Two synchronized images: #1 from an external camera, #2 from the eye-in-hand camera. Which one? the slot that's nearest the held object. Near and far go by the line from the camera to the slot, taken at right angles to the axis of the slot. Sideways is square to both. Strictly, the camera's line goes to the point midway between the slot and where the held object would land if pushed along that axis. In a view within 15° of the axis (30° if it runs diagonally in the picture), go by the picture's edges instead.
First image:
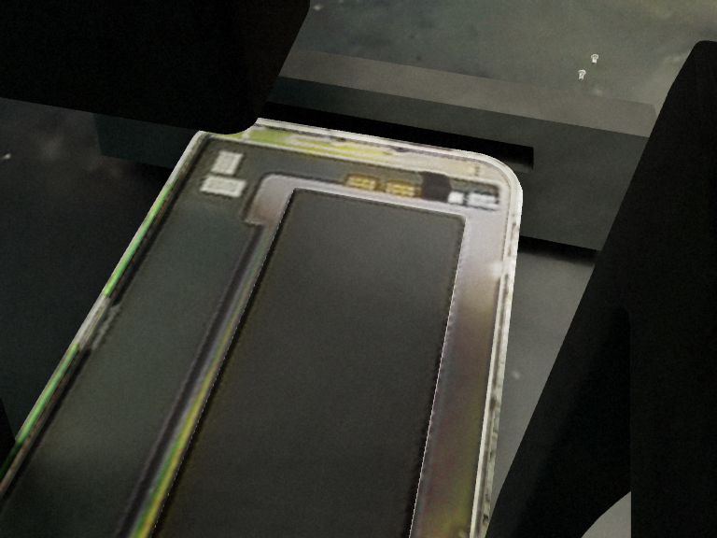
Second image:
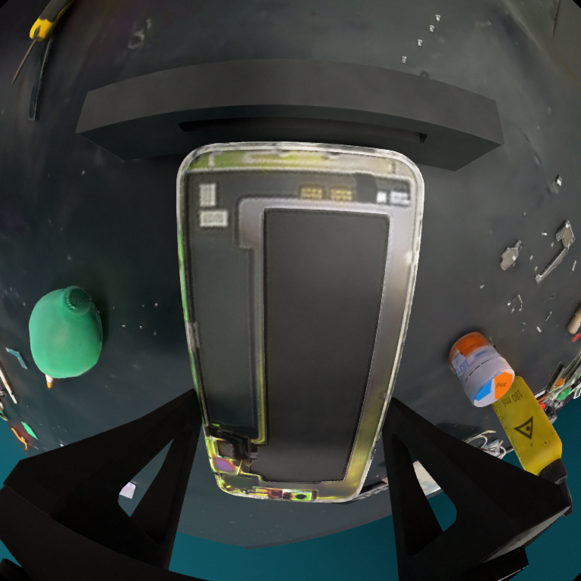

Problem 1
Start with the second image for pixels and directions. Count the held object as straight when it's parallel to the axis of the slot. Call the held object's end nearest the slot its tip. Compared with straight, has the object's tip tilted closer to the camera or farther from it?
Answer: Closer to the camera.
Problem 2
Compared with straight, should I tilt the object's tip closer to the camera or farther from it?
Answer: Farther from the camera.
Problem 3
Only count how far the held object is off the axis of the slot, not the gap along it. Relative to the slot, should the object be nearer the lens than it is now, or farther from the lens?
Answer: Farther
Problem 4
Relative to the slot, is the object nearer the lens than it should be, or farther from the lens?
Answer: Nearer
